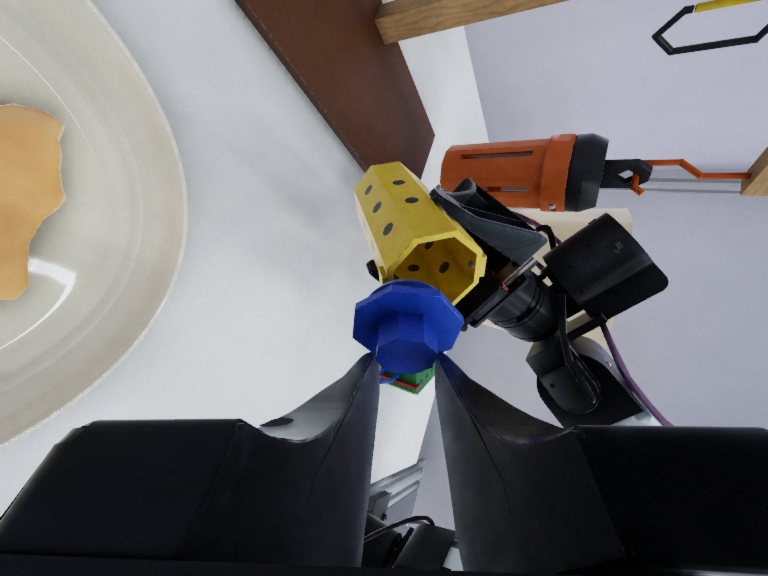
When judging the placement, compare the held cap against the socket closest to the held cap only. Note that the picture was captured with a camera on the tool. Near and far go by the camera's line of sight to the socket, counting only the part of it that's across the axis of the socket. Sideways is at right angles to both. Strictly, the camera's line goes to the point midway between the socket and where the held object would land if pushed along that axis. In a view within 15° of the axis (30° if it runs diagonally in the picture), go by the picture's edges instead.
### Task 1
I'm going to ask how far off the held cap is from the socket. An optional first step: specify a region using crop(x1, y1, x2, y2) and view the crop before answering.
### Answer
crop(270, 140, 520, 390)
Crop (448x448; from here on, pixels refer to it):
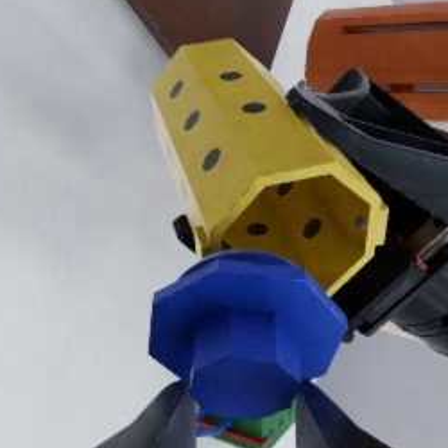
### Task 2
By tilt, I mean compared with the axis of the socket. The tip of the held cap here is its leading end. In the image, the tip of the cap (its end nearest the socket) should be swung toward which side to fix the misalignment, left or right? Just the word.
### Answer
left
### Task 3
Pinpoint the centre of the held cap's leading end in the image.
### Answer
[243, 296]
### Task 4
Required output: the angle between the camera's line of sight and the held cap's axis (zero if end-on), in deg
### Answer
47 degrees
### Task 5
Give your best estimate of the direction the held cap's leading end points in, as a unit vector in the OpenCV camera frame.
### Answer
[0.05, -0.69, 0.72]
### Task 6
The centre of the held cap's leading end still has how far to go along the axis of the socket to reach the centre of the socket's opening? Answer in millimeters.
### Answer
6 mm
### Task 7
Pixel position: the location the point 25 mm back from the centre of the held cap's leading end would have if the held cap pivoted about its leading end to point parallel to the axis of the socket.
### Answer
[273, 367]
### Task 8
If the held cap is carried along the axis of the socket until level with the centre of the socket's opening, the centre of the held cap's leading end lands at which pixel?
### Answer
[237, 282]
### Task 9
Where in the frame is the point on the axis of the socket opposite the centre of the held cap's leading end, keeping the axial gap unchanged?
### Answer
[304, 259]
